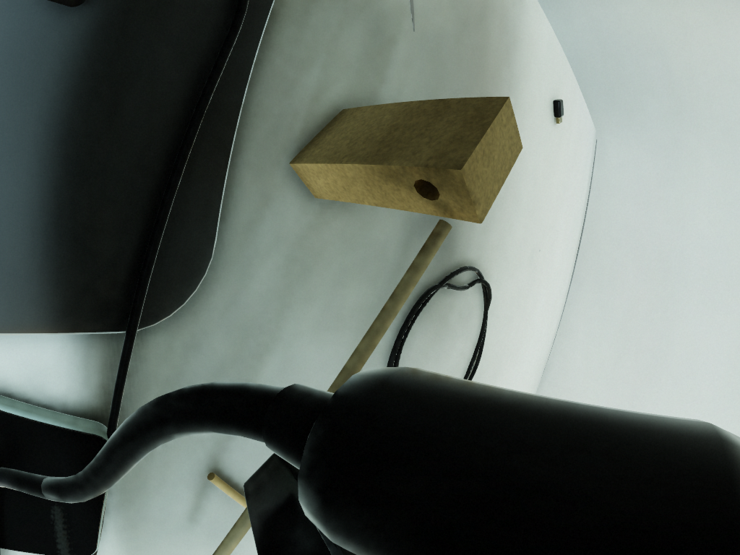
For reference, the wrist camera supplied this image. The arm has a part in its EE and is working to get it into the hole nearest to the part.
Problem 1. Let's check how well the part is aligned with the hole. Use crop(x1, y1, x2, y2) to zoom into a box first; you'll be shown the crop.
crop(380, 160, 540, 320)
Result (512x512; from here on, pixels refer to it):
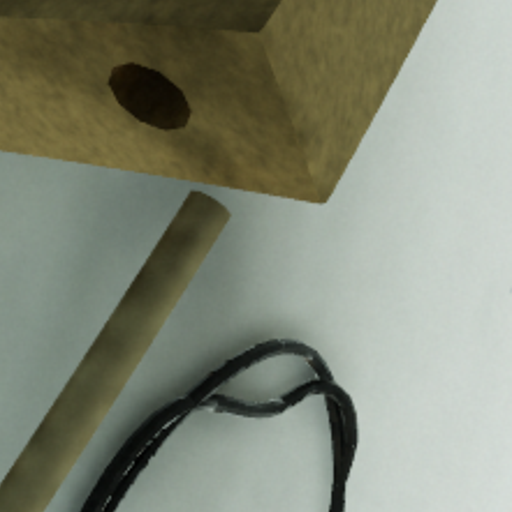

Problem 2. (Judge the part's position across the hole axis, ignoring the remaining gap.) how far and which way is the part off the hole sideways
9.8 mm right

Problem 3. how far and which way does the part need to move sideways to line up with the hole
9.8 mm left

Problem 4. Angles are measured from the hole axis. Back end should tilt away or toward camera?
toward

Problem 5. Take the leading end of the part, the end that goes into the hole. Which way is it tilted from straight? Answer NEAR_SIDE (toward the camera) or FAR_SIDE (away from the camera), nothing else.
NEAR_SIDE

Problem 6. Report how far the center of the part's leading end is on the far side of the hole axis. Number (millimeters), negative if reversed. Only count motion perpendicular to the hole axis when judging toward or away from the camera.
3.5

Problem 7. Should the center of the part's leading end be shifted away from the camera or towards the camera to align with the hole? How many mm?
Towards, 3.5 mm

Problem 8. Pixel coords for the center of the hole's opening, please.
(149, 97)

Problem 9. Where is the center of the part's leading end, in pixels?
(210, 204)

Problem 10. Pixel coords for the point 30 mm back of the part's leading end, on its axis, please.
(27, 489)

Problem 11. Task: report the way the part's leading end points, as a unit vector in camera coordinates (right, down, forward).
[0.55, -0.84, 0.04]

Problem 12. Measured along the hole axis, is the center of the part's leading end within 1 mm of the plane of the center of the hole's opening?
No

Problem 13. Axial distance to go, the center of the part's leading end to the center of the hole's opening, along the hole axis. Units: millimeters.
3.6 mm

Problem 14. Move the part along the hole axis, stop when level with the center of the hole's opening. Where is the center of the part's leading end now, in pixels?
(228, 176)
